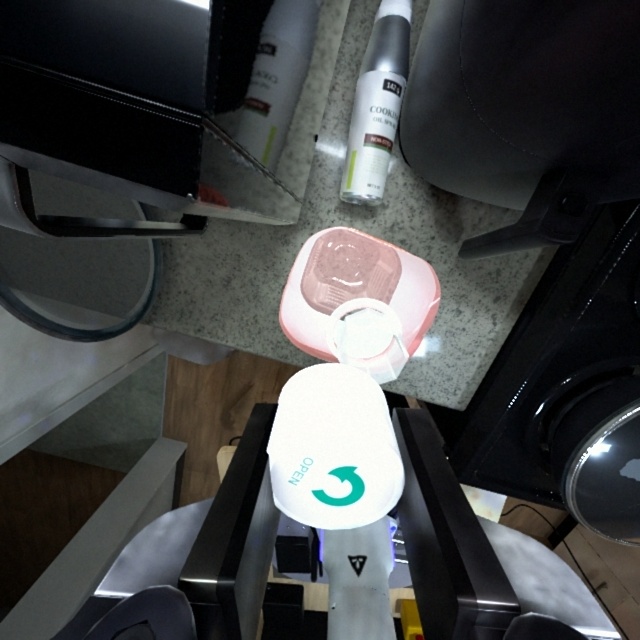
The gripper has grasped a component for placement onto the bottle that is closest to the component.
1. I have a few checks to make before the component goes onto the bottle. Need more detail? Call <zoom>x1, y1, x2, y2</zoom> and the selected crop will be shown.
<zoom>190, 260, 430, 500</zoom>
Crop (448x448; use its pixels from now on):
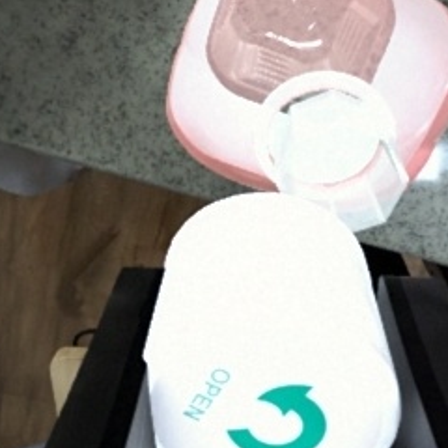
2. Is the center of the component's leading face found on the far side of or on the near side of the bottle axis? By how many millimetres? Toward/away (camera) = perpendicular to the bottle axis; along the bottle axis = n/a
4.7 mm to the far side
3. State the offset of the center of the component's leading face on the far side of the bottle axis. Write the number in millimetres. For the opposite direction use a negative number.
4.7
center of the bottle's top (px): (341, 180)
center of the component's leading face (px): (265, 278)
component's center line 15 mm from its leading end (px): (263, 358)
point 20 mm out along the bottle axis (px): (359, 242)
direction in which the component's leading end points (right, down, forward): [0.06, -0.33, 0.94]
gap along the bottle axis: 20.4 mm
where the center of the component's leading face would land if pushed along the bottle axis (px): (266, 209)
